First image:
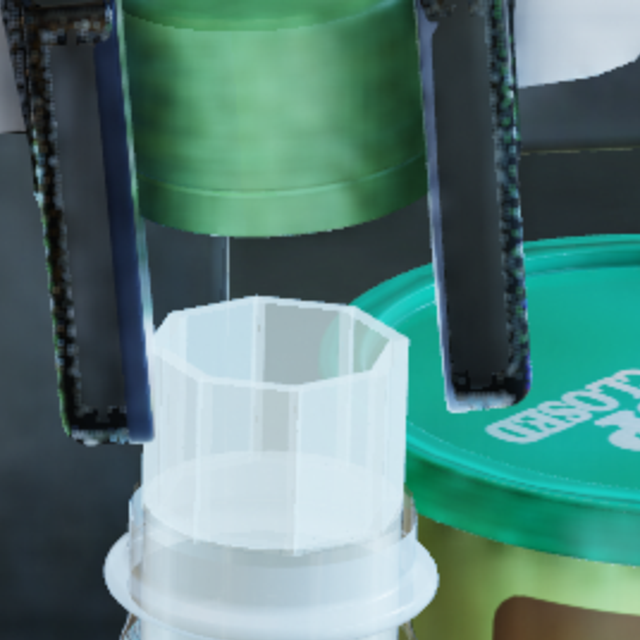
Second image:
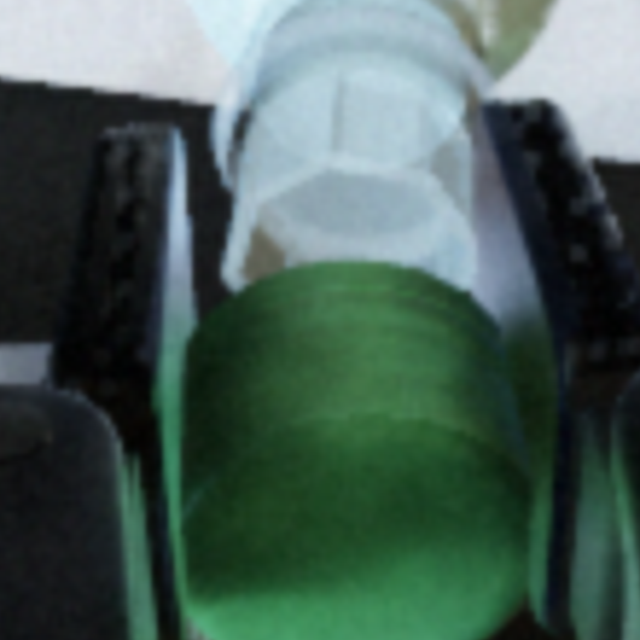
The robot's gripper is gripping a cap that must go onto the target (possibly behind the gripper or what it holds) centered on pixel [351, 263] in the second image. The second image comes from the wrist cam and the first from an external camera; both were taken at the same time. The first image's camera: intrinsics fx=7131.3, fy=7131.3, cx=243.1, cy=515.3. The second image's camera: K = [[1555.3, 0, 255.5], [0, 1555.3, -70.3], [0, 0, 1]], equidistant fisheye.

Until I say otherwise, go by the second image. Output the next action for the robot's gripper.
Tilt the cap's rear end 5° left, pivoting on its leading end. Move the cap 4 mm towards the camera. Then push it straight on.
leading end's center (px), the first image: (280, 176)
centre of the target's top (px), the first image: (277, 343)
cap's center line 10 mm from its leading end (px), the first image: (271, 56)
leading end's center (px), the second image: (344, 402)
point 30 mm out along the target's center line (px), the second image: (331, 530)
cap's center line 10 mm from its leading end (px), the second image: (352, 492)
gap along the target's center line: 13 mm
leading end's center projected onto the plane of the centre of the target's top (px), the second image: (351, 303)
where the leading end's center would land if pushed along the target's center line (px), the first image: (276, 325)
